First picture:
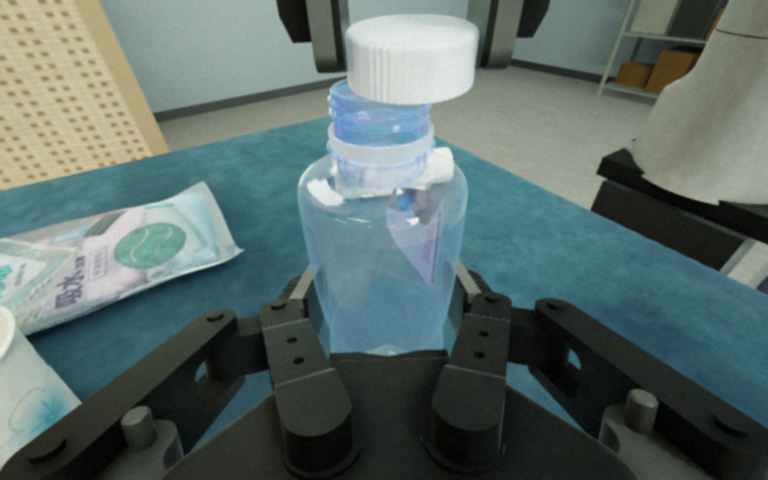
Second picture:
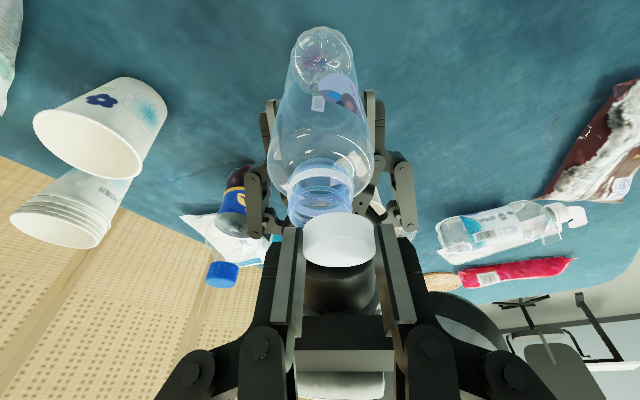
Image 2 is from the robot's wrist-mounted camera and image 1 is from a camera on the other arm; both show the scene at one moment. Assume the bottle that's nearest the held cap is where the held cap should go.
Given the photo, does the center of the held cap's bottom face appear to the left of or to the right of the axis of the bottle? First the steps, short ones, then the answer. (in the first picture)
Leading end at (409, 80), bottle at (379, 86)
Gap along the axis ≈ 2.8 mm
Pushed straight on, it lands at (409, 92)
Its miss has a component of 29.7 px to the right
Scale that way ≈ 3.72 px/mm
Offset = 29.7 / 3.72 = 8.0 mm
Answer: Right
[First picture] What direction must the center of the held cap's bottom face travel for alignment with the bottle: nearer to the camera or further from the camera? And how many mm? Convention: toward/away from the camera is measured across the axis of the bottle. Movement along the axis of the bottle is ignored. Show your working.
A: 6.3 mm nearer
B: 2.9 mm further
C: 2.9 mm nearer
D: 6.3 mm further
The first picture: leading end at (409, 80), bottle at (379, 86)
The second picture: leading end at (338, 230), bottle at (319, 217)
Let g be the gap along the axis, d the offset away from the first picture's camera, and s the offset to the right in the first picture
s ≈ 8.0 mm
In the first picture it looks 1.1 mm out along the axis: 0.97 g + 0.25 d - 0.01 s = 1.1
In the second picture it looks 5.6 mm out along the axis: 0.81 g - 0.58 d - 0.04 s = 5.6
Solving: g = 2.8 mm, d = -6.3 mm
Answer: D
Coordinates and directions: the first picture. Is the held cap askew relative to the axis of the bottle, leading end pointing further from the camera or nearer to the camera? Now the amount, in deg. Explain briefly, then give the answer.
If it were straight, the held cap would be seen about 76° from end-on
It's seen about 72° from end-on
Its tail end leans 76 - 72 = 4° nearer to the camera, so its leading end points further from the camera
Answer: 4° further
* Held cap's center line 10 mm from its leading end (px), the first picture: (410, 35)
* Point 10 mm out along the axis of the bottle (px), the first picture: (378, 44)
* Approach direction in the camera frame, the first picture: [0.02, 0.78, 0.63]
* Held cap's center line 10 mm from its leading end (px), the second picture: (338, 251)
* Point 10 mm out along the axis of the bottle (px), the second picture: (319, 237)
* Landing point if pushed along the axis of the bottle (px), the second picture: (337, 225)
